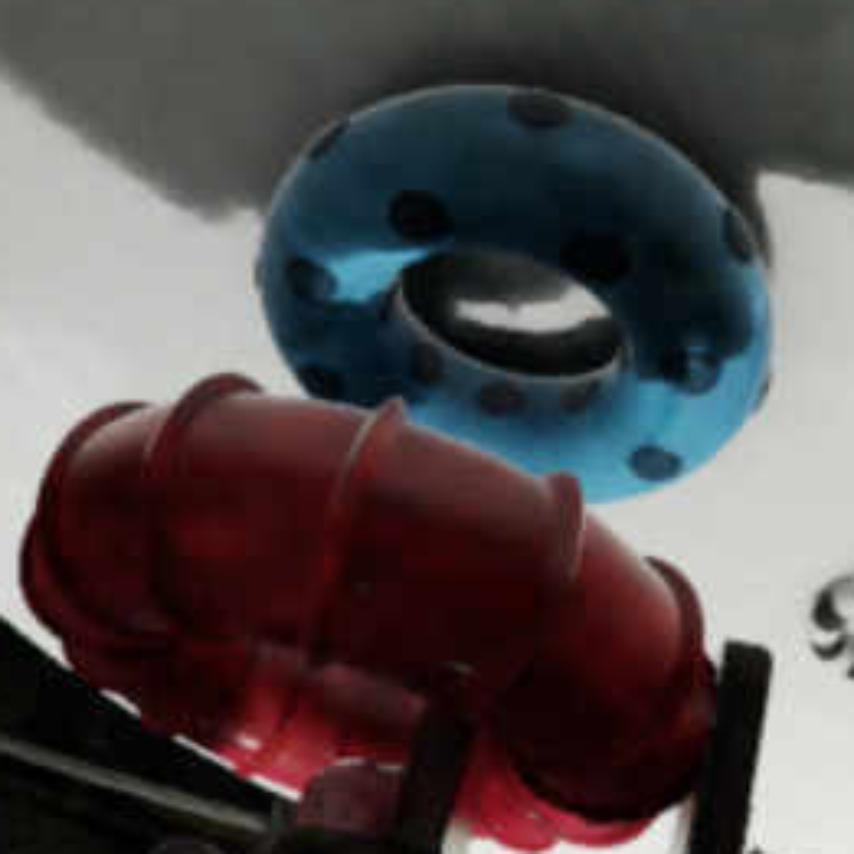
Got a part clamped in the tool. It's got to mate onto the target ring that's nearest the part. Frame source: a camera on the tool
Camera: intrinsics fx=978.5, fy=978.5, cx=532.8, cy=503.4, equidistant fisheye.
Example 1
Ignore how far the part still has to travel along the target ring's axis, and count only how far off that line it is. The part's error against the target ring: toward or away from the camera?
Toward
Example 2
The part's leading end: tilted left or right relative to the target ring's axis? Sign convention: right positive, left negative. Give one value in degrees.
1.1
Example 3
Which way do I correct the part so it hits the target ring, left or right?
right
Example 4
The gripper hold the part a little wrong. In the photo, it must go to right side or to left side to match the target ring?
Right side
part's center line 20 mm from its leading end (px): (347, 691)
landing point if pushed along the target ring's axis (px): (472, 340)
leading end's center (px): (391, 568)
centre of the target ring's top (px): (488, 381)
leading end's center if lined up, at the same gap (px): (414, 604)
